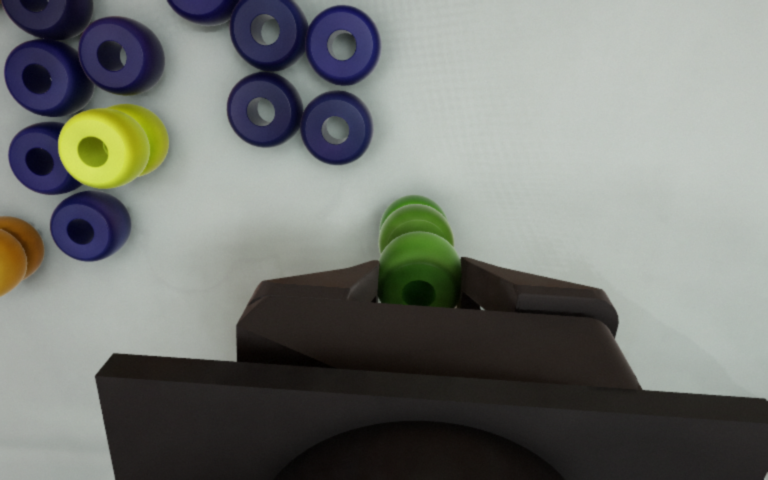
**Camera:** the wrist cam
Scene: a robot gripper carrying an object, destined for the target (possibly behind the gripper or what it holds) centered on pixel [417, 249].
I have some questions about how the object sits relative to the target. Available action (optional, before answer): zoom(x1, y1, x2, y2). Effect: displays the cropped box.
zoom(360, 190, 480, 310)
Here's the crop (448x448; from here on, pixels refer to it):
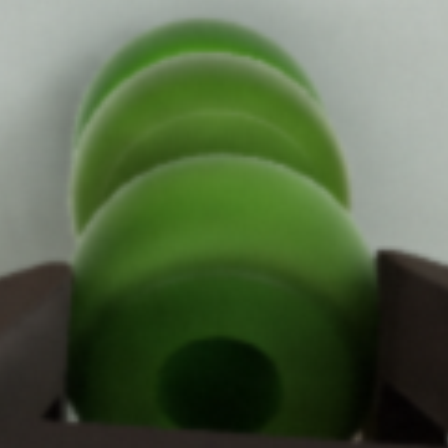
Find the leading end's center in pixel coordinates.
(223, 268)
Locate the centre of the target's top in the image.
(213, 223)
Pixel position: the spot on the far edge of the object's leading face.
(244, 381)
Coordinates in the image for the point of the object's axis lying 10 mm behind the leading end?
(221, 331)
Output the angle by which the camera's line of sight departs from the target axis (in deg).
18
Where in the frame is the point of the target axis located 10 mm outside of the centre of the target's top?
(218, 255)
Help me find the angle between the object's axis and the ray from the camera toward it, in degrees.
34
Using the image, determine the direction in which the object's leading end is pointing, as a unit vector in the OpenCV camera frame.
[0.07, -0.52, 0.85]
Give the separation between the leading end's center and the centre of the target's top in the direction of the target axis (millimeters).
14.4
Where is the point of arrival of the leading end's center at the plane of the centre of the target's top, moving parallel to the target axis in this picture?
(215, 221)
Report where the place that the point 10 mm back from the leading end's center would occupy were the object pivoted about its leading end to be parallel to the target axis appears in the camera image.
(229, 305)
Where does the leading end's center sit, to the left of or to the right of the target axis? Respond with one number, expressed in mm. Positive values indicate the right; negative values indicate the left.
0.2
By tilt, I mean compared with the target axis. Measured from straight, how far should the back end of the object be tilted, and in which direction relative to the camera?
14°, toward the camera
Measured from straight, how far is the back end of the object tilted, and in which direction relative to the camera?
14°, away from the camera
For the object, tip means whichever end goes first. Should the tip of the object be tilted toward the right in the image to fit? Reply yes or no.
no
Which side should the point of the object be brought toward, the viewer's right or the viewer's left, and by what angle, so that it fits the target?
The viewer's left, 6°
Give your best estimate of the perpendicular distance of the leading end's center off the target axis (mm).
0.3
